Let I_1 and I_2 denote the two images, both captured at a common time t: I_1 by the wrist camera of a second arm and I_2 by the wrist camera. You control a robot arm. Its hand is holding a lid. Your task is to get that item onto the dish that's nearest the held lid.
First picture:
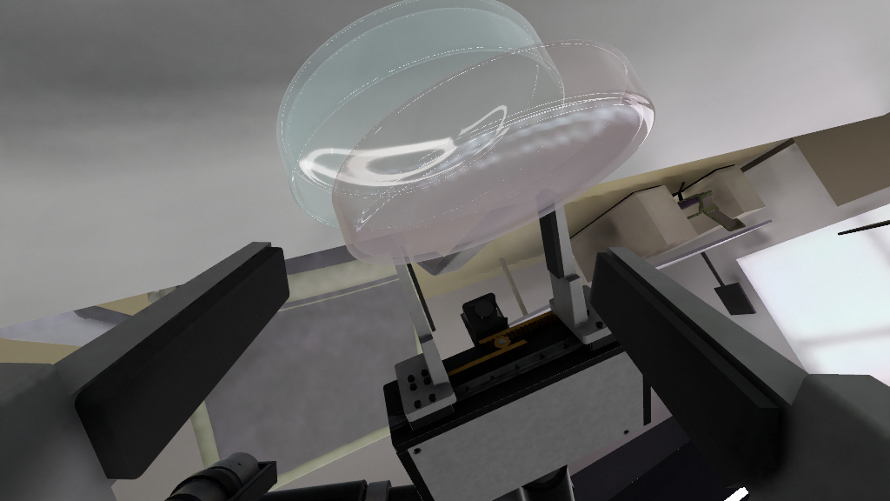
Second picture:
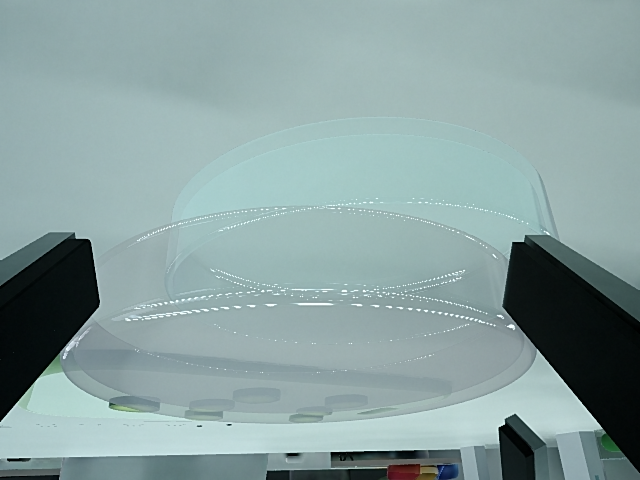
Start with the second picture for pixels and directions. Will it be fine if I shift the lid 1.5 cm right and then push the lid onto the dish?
No. Swing the lid's back end 3° farther from the camera, pivoting on its leading end. Then make that move, and push it straight on.
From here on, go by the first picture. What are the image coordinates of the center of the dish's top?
(435, 165)
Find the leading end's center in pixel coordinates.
(480, 164)
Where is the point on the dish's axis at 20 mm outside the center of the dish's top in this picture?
(455, 214)
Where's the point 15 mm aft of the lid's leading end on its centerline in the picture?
(496, 201)
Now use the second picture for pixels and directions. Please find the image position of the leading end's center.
(302, 319)
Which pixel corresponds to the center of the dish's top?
(360, 297)
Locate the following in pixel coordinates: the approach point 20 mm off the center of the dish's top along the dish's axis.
(365, 375)
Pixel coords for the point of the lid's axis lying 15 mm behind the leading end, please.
(303, 378)
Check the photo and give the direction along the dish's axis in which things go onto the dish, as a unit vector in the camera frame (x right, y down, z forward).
[-0.03, -0.89, 0.44]
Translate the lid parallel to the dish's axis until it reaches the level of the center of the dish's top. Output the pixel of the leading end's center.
(302, 299)
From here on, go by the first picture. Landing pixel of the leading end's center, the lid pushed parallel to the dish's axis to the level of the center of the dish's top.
(474, 151)
